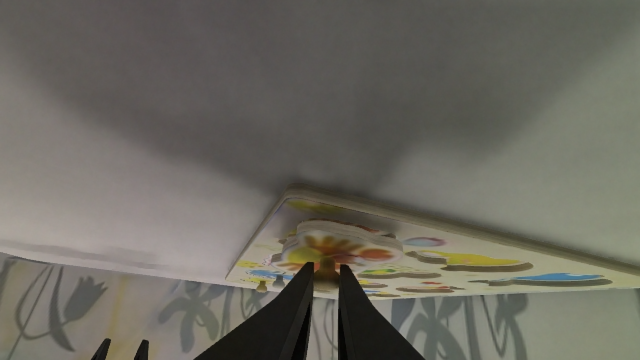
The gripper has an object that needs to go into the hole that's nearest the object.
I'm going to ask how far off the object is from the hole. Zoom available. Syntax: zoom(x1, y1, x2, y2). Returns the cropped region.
zoom(180, 80, 450, 350)
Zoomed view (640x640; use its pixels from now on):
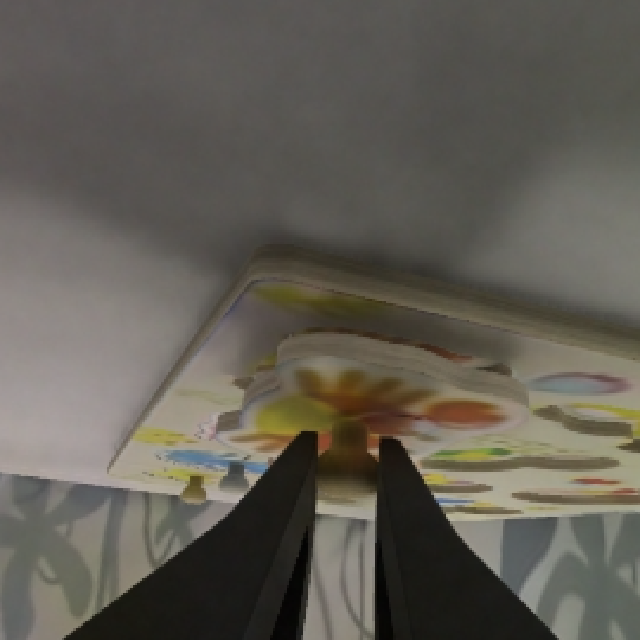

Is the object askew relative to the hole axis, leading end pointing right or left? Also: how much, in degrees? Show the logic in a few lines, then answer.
Leading end at [358, 409]
10 mm back along its center line: [355, 465]
If it were straight, that would be at [354, 466]
The difference has a component of 0.5 px right
At about 5.71 px/mm, that's 0.5 / 5.71 = 0.1 mm
Its back end leans asin(0.1 / 10) = 1° that way, so its leading end points left
Answer: left, 1°

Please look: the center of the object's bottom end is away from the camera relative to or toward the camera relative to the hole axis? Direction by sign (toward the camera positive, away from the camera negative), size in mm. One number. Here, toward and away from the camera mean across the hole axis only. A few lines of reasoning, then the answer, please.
Leading end at [358, 409], hole at [361, 380]
Gap along the axis ≈ 9.1 mm
Pushed straight in, it lands at [362, 361]
Its miss has a component of 18.5 px toward the camera
Scale that way ≈ 1.36 px/mm
Offset = 18.5 / 1.36 = 13.6 mm
Answer: 13.6

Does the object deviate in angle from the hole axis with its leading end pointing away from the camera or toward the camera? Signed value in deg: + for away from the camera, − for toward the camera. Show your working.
If it were straight, the object would be seen about 78° from end-on
It's seen about 71° from end-on
Its back end leans 78 - 71 = 7° toward the camera, so its leading end points away from the camera
Answer: 7

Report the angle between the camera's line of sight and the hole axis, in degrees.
75°

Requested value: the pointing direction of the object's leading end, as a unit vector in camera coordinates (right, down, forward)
[0.09, -0.82, 0.56]
